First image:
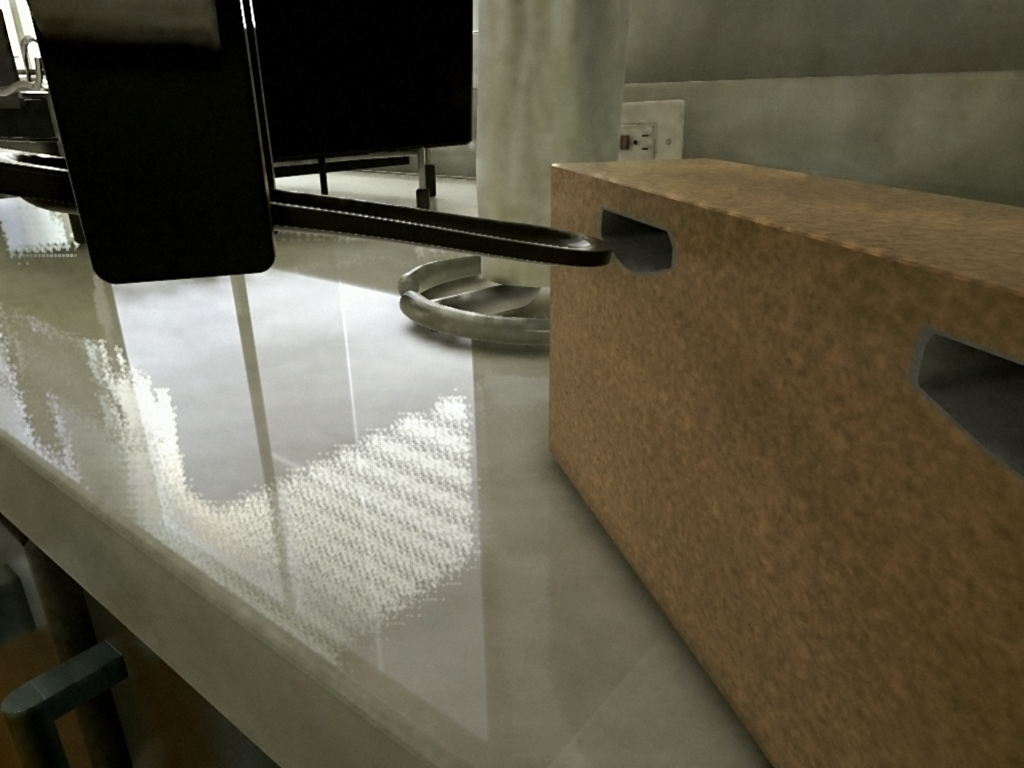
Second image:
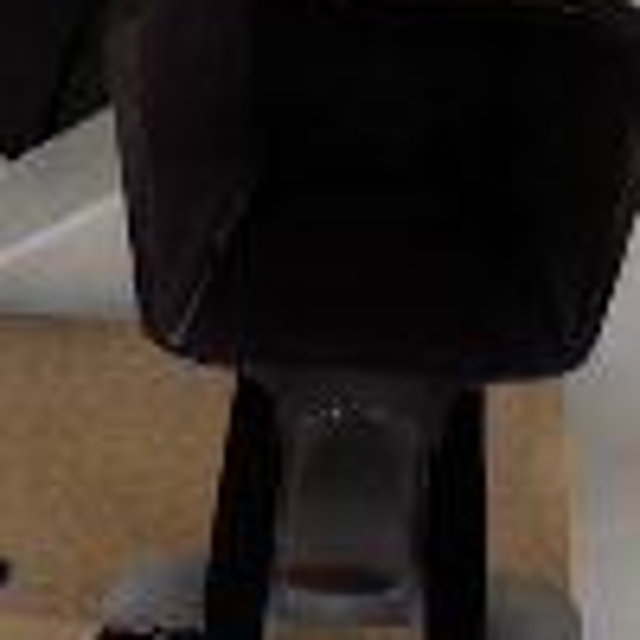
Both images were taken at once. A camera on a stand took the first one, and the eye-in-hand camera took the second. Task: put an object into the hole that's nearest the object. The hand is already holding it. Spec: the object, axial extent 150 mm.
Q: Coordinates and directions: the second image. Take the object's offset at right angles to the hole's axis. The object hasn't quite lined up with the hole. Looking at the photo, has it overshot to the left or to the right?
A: It has overshot to the left.

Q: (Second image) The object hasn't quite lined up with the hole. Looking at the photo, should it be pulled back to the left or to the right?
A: It should be pulled back to the right.

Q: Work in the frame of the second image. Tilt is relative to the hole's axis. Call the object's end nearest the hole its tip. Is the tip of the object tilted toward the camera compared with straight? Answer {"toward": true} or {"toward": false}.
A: {"toward": false}

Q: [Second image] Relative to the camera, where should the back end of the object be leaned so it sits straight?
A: Away from the camera
